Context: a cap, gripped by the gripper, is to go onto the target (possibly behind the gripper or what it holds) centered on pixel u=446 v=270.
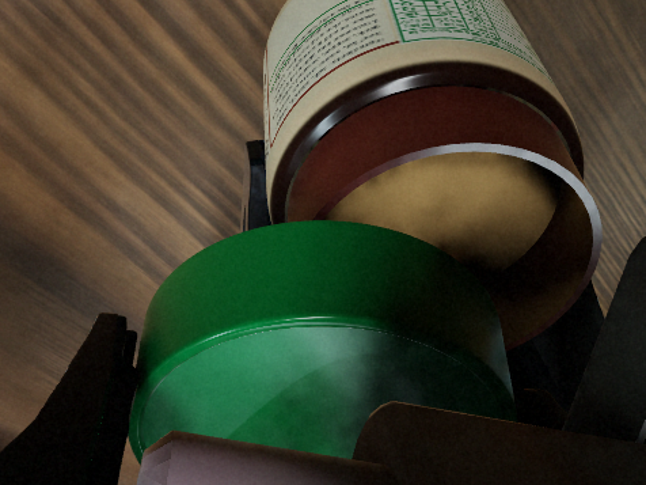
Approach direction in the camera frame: [-0.06, -0.67, 0.74]
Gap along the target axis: 9.7 mm
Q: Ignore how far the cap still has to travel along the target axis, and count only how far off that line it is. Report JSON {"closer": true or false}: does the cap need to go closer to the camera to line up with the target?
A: {"closer": true}
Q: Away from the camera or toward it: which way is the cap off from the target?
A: away
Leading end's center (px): [320, 352]
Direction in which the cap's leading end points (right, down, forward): [0.02, -0.69, 0.73]
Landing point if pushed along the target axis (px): [316, 314]
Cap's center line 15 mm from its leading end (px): [321, 419]
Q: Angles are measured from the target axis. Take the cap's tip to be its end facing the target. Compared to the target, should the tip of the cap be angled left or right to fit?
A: Left.
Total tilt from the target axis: 5°
